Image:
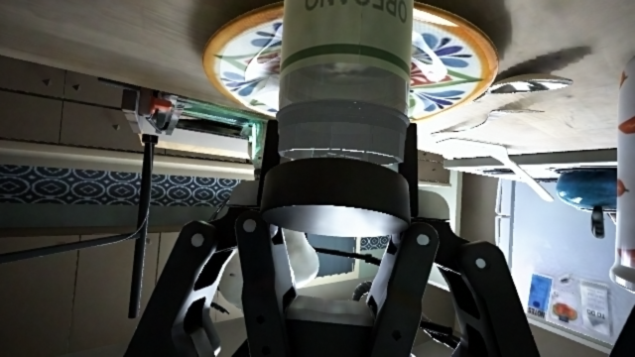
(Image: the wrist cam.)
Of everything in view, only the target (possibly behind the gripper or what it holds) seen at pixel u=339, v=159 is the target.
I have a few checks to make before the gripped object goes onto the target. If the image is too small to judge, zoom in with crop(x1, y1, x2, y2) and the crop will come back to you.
crop(190, 40, 440, 290)
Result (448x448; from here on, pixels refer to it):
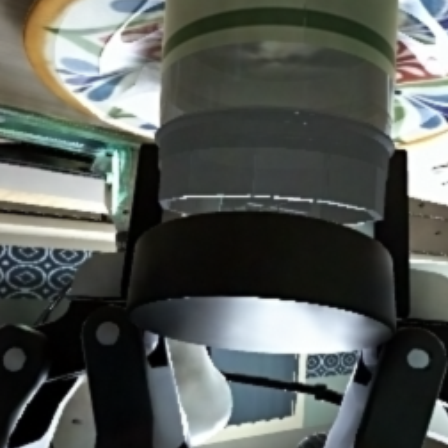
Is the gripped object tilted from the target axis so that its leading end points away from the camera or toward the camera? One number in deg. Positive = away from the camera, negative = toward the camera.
19.6
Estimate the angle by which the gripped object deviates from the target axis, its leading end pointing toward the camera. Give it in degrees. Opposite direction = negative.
-19.6
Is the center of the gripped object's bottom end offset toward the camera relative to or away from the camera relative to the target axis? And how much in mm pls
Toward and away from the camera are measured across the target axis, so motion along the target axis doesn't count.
Can't tell exactly from this view: somewhere between 6.0 mm toward and 7.0 mm away. I'd look again from closer, or from another side.
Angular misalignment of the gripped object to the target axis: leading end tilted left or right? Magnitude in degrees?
left, 0.2°
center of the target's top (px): [267, 214]
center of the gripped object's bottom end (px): [260, 265]
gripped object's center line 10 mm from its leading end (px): [257, 313]
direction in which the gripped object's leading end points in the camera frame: [0.09, -0.92, 0.37]
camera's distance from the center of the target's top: 9.2 cm
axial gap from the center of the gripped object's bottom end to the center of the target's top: 10.5 mm
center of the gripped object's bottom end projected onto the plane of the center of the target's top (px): [264, 214]
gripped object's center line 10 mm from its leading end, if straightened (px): [257, 314]
